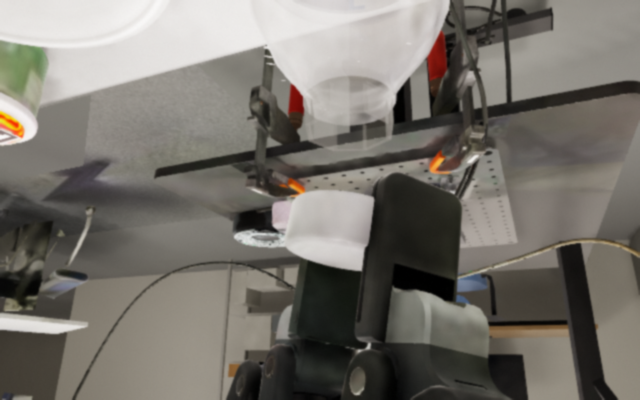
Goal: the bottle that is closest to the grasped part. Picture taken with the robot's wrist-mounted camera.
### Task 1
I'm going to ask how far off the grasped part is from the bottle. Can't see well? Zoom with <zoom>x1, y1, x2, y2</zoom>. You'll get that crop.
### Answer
<zoom>240, 100, 450, 310</zoom>
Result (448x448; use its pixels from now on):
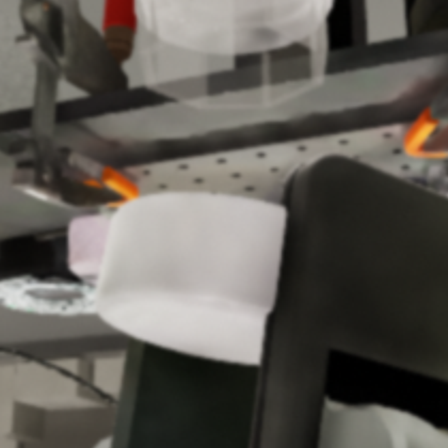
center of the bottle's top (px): [234, 68]
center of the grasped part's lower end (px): [234, 237]
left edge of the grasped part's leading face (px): [113, 219]
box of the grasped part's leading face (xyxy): [112, 187, 359, 278]
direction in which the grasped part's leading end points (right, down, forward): [0.18, -0.92, 0.33]
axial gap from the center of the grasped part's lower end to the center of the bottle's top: 21 mm
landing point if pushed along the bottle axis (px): [233, 78]
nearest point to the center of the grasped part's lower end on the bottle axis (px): [235, 230]

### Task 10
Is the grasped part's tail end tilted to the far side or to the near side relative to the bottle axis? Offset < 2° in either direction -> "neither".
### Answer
neither

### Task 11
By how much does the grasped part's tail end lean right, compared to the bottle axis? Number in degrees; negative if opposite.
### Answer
-10

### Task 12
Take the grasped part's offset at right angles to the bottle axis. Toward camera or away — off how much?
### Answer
3 mm away from the camera.

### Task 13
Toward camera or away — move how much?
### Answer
3 mm toward the camera.
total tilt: 10°
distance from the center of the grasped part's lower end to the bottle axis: 3 mm
